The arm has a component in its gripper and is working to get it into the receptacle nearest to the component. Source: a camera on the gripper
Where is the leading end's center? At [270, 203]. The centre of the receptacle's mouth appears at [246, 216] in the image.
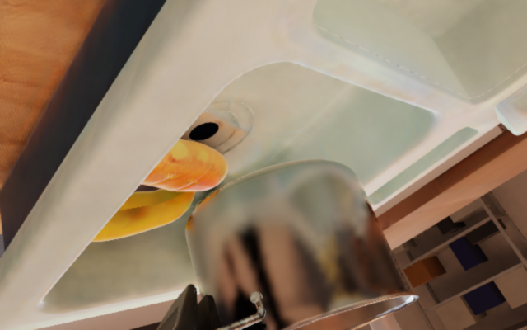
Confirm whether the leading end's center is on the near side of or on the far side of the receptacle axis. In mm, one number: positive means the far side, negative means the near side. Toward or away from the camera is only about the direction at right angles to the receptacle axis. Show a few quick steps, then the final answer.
Leading end at [270, 203], receptacle at [246, 216]
Gap along the axis ≈ 6.3 mm
Pushed straight in, it lands at [265, 192]
Its miss has a component of 12.9 px to the near side
Scale that way ≈ 0.66 px/mm
Offset = 12.9 / 0.66 = 19.5 mm
Answer: -19.5

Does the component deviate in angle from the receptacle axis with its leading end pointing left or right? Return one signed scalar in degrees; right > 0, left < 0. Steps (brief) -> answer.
Leading end at [270, 203]
50 mm back along its center line: [304, 300]
If it were straight, that would be at [315, 296]
The difference has a component of 11.7 px left
At about 2.2 px/mm, that's 11.7 / 2.2 = 5.3 mm
Its tail end leans asin(5.3 / 50) = 6° that way, so its leading end points right
Answer: 6

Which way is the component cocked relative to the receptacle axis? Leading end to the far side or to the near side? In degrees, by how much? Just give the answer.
Far side, 2°

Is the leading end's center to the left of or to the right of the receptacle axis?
Right

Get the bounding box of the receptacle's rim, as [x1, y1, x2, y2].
[23, 48, 454, 320]

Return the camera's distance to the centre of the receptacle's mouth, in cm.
24.4 cm

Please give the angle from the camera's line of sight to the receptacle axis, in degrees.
71°

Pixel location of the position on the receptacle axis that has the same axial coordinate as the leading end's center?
[250, 226]
